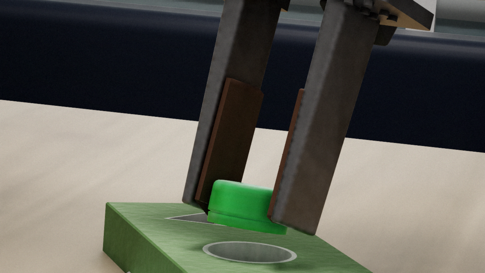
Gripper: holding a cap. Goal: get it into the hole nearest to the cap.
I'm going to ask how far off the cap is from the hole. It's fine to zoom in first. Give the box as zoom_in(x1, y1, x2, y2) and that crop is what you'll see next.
zoom_in(170, 83, 360, 273)
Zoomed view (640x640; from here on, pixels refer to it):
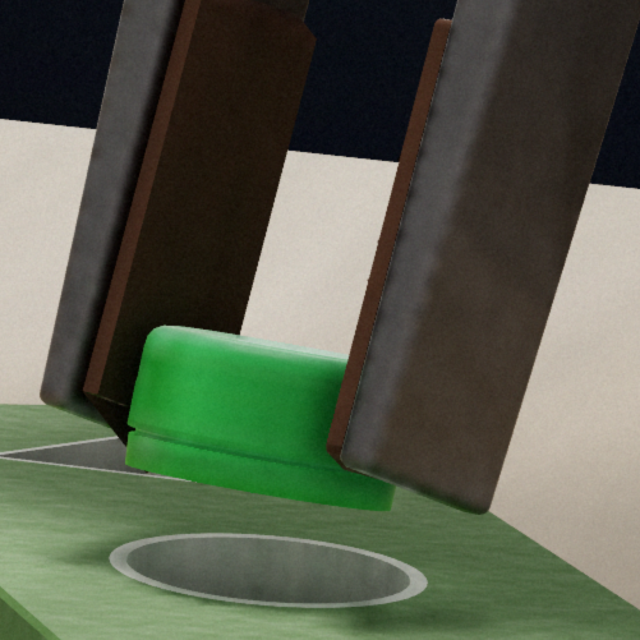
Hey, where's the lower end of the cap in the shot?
(257, 486)
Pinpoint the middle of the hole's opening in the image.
(268, 569)
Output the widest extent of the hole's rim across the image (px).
285
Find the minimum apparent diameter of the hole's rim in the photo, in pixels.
63
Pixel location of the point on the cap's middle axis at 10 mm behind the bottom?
(274, 395)
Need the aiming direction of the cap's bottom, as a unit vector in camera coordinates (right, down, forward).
[-0.17, 0.98, 0.00]
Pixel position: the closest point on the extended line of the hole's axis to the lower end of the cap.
(275, 481)
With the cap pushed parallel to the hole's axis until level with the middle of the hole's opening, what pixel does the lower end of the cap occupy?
(250, 575)
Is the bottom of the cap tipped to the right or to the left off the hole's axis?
Left
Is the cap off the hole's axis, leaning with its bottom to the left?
Yes
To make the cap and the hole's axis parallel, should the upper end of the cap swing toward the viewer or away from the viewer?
Toward
